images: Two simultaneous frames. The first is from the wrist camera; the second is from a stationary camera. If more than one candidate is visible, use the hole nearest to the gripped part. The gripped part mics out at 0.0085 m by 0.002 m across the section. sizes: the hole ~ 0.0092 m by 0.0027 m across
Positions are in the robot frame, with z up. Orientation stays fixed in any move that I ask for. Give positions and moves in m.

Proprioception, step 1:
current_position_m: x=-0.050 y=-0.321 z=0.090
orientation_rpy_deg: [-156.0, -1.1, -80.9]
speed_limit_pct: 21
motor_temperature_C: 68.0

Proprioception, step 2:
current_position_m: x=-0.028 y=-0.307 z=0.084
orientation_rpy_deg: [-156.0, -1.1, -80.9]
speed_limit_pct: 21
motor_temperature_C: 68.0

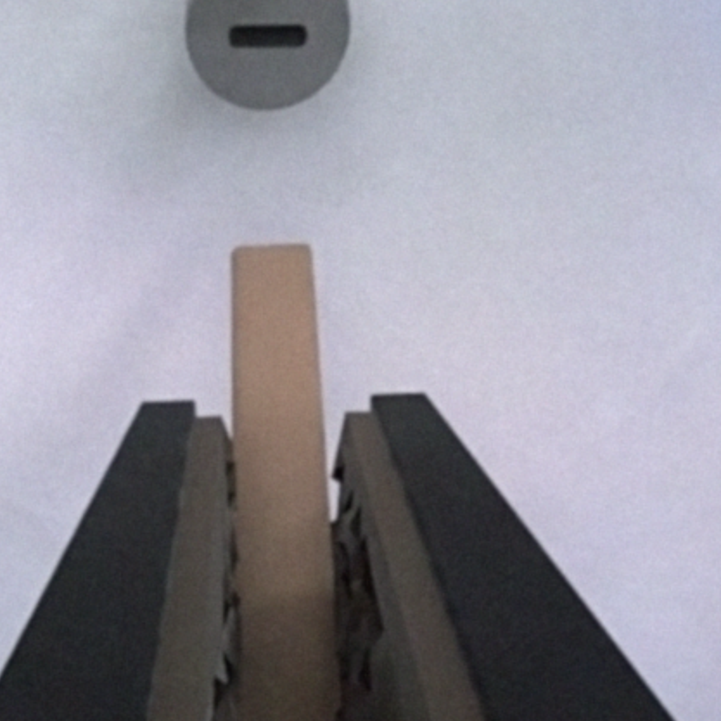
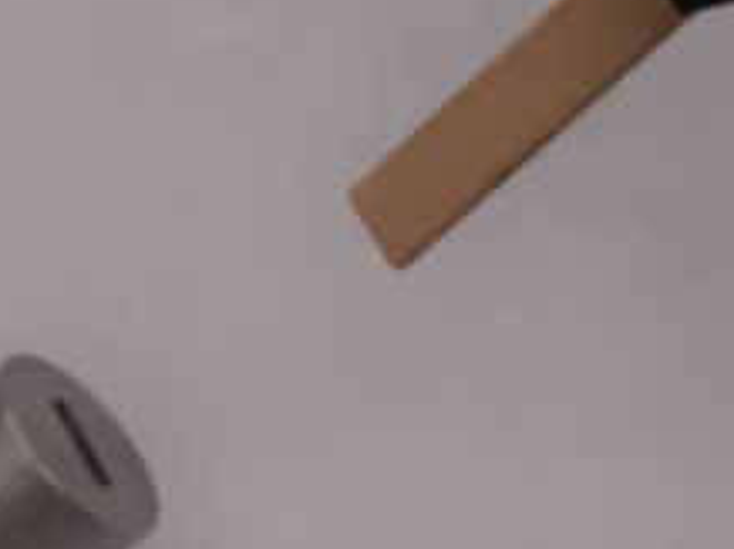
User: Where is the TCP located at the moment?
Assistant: x=-0.028 y=-0.307 z=0.084
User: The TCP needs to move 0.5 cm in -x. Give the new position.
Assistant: x=-0.033 y=-0.307 z=0.084
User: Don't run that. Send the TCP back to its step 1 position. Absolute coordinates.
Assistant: x=-0.050 y=-0.321 z=0.090
